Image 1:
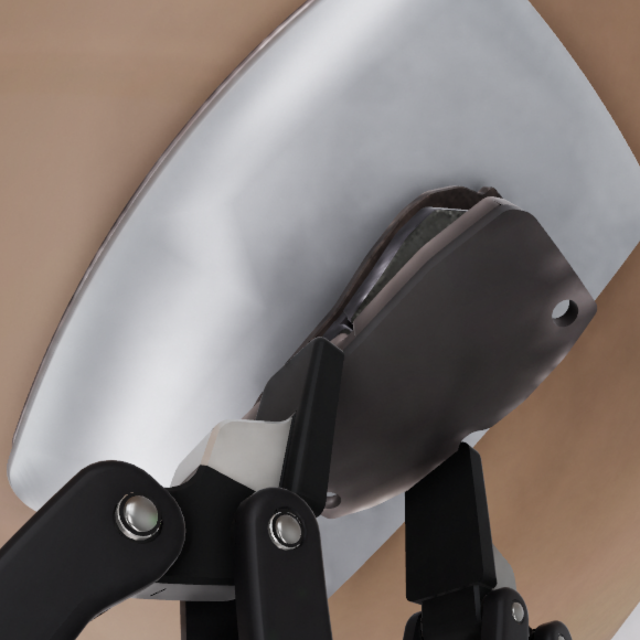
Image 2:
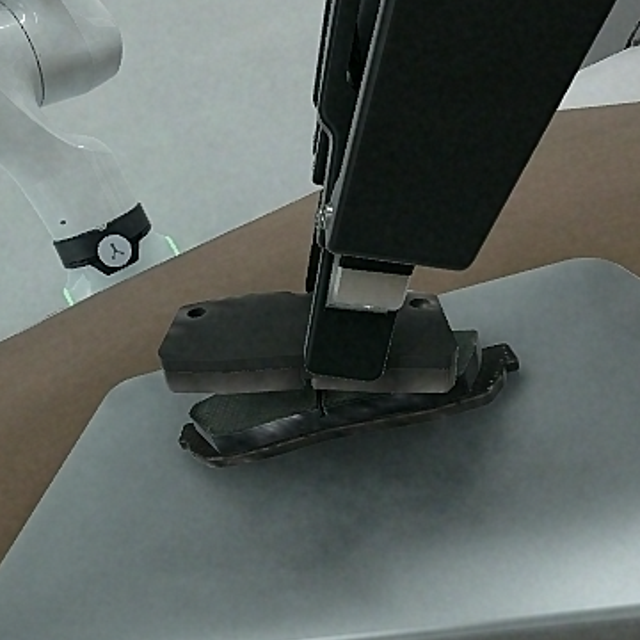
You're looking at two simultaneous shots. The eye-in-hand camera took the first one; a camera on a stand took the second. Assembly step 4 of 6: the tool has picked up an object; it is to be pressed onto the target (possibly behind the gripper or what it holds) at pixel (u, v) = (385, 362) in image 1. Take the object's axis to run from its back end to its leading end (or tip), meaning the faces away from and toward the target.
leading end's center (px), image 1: (383, 349)
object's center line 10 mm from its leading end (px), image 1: (389, 371)
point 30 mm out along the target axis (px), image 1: (429, 416)
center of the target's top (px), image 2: (325, 377)
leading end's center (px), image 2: (303, 367)
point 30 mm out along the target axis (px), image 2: (297, 302)
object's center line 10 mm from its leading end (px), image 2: (301, 341)
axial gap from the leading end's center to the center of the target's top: 11.5 mm
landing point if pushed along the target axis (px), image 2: (314, 396)
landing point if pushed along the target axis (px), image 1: (370, 333)
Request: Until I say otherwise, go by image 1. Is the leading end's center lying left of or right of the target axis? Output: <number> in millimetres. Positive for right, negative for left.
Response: -4.1
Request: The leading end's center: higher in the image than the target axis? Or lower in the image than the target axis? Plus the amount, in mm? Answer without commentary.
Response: 9.0 mm higher
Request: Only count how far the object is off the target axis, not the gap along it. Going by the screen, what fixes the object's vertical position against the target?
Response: Bring it lower
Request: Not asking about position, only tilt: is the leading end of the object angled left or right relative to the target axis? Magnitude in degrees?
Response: 11 deg right
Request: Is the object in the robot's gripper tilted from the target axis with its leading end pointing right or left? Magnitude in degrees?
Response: 11 deg right
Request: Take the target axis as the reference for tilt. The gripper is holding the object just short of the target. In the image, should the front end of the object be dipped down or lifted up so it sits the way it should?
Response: down
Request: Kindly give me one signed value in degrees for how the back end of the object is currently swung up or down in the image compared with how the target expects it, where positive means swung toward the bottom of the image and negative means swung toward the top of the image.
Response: +8°
